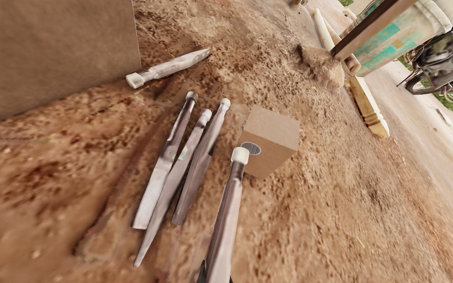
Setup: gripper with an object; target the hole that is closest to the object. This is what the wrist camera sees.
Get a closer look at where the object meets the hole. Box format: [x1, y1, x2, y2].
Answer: [200, 120, 300, 220]
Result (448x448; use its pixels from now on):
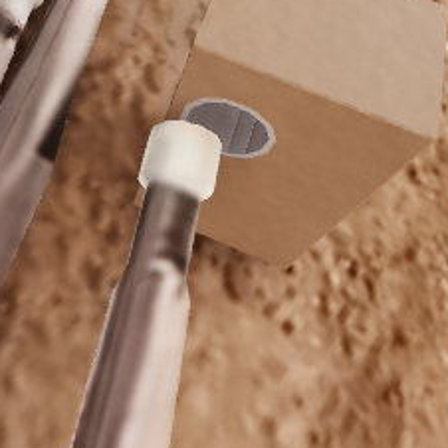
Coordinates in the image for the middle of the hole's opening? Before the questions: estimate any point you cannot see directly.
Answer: [226, 129]
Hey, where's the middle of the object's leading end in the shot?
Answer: [186, 134]
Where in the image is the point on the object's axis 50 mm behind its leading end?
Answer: [147, 311]
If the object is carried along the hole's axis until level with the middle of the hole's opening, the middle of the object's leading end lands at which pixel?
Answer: [188, 129]
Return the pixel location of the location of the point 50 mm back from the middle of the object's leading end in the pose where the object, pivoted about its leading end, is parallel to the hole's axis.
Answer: [122, 298]
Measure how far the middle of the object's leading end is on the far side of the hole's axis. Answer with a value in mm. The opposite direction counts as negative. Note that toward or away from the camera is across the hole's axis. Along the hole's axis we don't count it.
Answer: 6.3
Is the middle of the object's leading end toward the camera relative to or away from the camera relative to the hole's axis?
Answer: Away
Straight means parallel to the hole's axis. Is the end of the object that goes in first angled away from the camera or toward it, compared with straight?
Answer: toward
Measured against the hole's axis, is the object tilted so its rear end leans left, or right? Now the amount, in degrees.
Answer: Right, 7.5°
